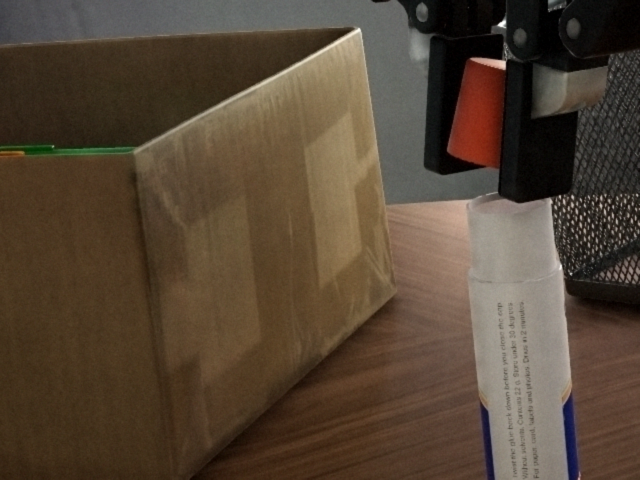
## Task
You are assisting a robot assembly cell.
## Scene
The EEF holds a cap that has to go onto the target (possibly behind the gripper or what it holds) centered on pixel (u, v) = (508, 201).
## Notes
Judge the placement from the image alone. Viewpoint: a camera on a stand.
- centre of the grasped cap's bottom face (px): (494, 161)
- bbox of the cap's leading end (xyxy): [446, 149, 542, 173]
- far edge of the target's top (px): (507, 190)
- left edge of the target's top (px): (465, 205)
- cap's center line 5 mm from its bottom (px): (498, 143)
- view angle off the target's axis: 74.4 degrees
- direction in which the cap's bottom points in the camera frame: [-0.19, 0.96, 0.20]
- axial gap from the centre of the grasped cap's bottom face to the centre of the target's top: 11.4 mm
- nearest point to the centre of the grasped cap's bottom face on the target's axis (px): (504, 161)
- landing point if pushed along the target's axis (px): (498, 201)
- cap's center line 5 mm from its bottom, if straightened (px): (493, 143)
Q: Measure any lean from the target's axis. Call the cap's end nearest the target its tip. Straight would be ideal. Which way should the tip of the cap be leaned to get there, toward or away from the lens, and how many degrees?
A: Away from the lens, 5.8°
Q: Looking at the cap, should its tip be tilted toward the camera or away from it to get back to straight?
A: away
